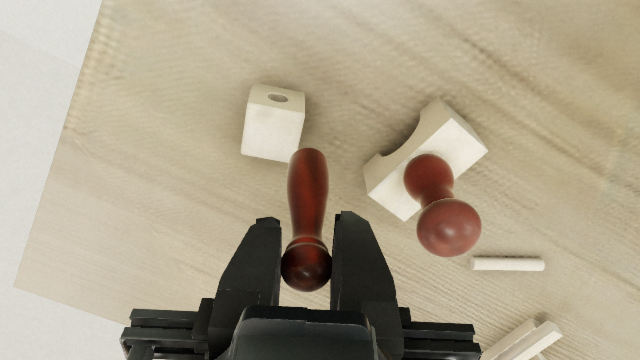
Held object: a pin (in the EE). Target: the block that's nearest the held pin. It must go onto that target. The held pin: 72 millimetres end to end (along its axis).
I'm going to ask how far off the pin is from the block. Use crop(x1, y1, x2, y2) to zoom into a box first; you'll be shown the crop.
crop(190, 70, 390, 270)
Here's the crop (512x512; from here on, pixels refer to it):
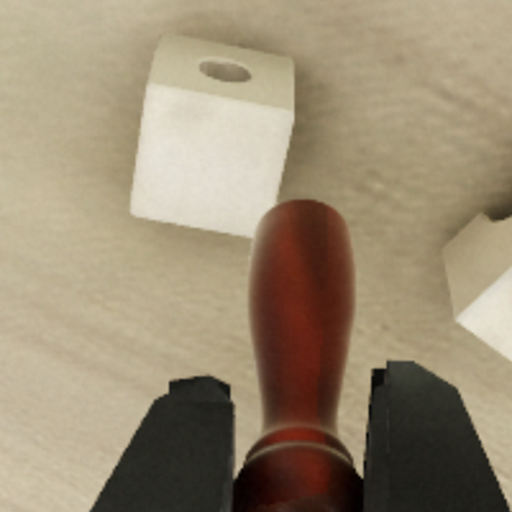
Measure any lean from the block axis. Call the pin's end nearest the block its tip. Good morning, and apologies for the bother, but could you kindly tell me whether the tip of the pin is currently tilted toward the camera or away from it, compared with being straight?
Toward
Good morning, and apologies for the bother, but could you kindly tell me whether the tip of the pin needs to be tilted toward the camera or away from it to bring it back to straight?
Away
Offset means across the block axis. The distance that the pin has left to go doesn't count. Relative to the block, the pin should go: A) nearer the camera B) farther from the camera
A
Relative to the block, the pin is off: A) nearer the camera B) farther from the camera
B
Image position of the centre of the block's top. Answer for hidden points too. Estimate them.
[209, 167]
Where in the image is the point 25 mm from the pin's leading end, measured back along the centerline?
[301, 324]
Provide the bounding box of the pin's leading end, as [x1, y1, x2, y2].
[253, 196, 351, 276]
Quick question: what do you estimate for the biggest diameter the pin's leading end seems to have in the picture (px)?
98 px
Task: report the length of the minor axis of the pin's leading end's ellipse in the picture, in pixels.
80 px
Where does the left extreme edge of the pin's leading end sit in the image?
[253, 232]
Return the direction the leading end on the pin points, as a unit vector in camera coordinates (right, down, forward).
[-0.01, -0.61, 0.79]
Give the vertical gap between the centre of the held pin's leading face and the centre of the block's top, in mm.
20 mm
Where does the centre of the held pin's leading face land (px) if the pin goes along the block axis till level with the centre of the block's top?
[304, 187]
